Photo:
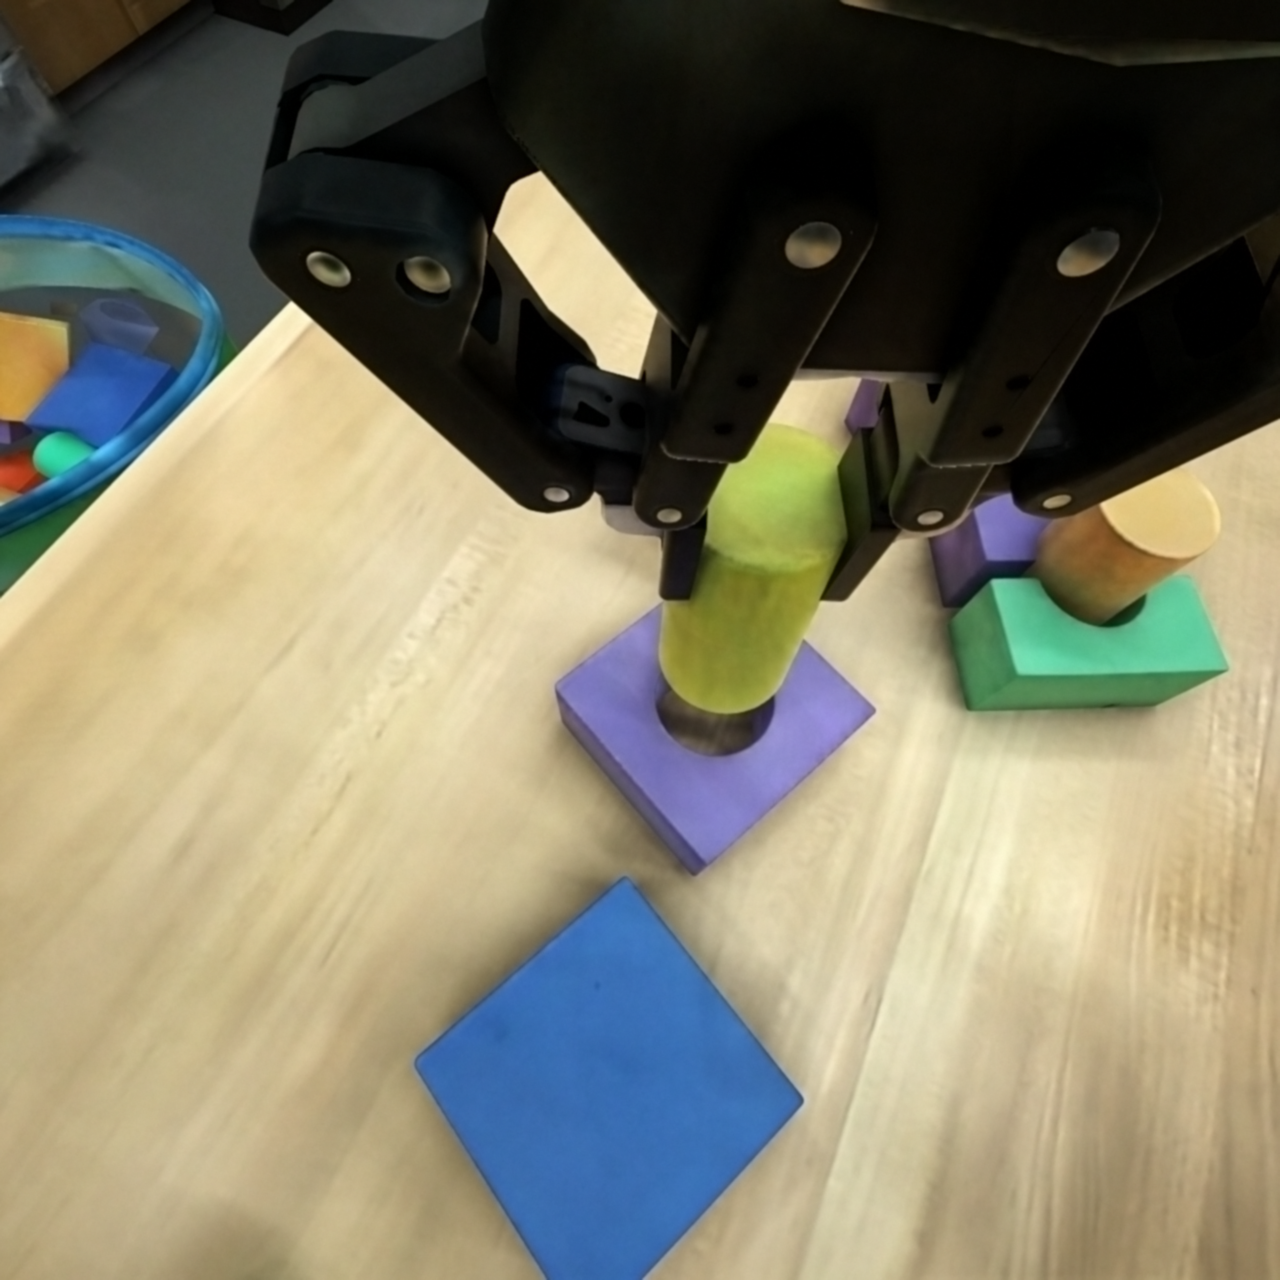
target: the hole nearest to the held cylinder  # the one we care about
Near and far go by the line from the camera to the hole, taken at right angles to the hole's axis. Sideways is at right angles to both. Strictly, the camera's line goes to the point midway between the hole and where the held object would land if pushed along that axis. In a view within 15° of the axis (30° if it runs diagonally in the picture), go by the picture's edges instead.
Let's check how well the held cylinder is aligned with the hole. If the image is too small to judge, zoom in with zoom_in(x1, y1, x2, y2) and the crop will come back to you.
zoom_in(440, 380, 910, 850)
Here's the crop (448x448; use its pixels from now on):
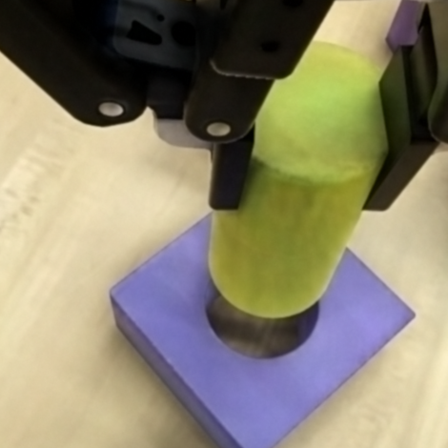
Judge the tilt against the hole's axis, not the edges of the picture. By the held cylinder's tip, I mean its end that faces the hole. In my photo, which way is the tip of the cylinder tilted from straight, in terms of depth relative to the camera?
Toward the camera
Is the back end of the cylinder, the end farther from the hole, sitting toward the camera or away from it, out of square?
Away from it
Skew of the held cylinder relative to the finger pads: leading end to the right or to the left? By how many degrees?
0°
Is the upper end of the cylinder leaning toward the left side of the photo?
Yes
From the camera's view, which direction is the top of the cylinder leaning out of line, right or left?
Left
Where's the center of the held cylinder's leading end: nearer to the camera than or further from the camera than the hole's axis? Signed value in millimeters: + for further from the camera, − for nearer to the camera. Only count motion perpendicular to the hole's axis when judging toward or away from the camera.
4.1
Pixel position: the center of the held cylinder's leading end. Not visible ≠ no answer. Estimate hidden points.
(269, 261)
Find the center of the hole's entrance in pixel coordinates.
(261, 302)
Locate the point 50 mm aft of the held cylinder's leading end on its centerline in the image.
(295, 172)
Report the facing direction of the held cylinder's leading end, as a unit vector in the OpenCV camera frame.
[-0.02, 0.46, 0.89]
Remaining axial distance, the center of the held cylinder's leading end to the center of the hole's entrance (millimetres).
25.0 mm
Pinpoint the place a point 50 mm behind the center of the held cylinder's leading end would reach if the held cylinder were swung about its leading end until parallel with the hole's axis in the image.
(297, 181)
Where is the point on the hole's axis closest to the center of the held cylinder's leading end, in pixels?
(272, 275)
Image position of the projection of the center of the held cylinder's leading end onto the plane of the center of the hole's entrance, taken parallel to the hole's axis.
(259, 290)
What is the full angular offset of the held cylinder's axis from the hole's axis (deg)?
3°
